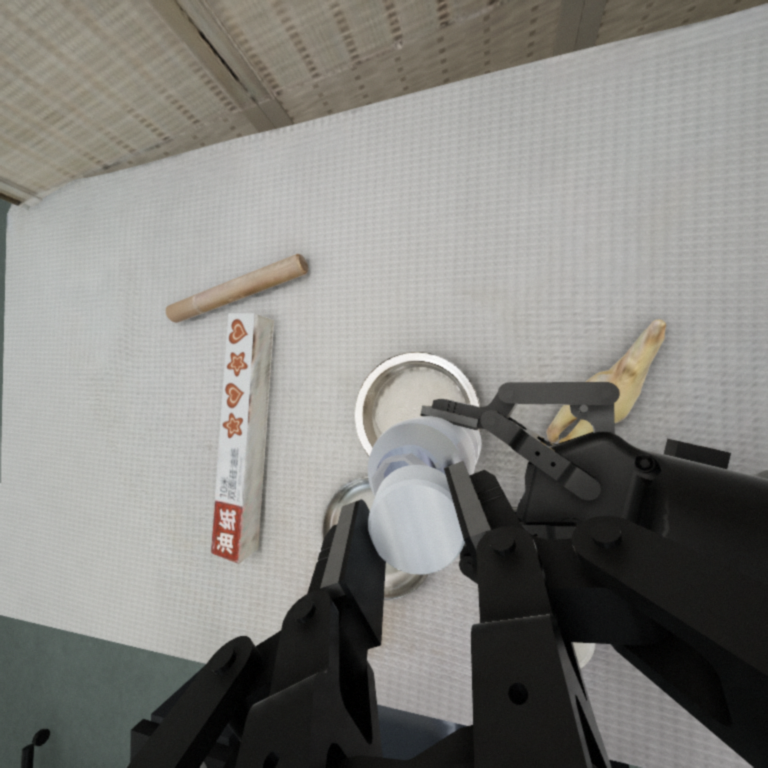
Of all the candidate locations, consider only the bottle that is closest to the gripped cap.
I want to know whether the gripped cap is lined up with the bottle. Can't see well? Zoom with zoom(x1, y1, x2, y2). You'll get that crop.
zoom(330, 360, 580, 610)
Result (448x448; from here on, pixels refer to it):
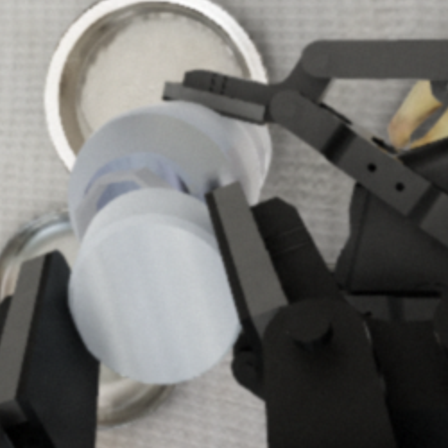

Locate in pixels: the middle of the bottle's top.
(123, 226)

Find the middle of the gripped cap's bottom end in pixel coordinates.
(157, 264)

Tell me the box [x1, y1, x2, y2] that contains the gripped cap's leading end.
[80, 187, 237, 338]

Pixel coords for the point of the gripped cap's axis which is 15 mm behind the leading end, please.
(155, 299)

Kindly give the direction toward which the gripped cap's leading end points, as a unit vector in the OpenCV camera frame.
[0.13, -0.08, 0.99]

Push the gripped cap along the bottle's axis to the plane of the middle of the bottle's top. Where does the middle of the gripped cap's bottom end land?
(181, 232)

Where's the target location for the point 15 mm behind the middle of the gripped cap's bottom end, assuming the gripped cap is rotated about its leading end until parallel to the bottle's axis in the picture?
(139, 288)

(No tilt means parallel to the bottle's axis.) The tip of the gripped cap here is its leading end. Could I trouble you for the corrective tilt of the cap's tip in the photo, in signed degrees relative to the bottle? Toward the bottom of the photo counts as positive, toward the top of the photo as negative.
+7°

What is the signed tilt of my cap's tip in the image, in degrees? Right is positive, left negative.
-10°

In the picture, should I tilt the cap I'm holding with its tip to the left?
No
